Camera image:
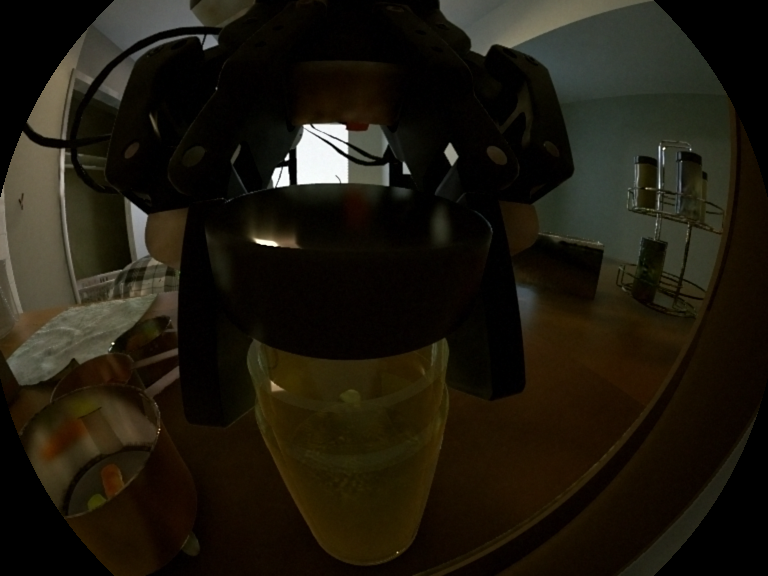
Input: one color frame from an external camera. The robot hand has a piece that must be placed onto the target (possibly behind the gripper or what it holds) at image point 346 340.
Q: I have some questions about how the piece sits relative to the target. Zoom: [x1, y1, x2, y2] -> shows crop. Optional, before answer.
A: [170, 90, 610, 530]
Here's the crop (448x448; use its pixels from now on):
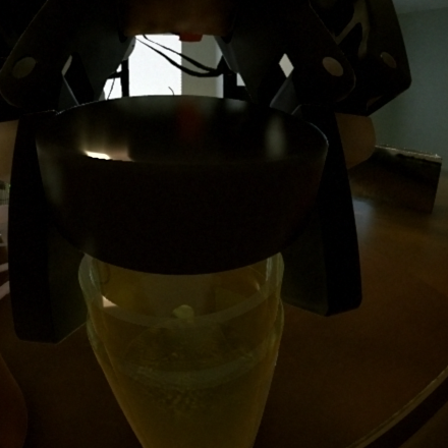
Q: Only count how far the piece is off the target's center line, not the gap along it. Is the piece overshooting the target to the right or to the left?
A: right
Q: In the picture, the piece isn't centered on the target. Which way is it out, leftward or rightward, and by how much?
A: Rightward, 0.7 mm
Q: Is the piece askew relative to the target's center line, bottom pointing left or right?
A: Left
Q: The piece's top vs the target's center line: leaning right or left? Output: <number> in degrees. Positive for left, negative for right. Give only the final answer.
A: -3
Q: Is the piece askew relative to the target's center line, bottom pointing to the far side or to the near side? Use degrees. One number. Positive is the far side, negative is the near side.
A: +11
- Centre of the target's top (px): (180, 255)
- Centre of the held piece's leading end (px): (180, 183)
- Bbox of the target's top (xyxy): [78, 217, 283, 326]
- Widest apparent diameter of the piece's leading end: 262 px
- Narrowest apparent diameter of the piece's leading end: 134 px
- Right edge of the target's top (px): (278, 248)
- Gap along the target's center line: 1.40 cm
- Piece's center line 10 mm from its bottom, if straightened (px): (178, 123)
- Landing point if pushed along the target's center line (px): (183, 254)
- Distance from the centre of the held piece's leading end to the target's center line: 0.07 cm
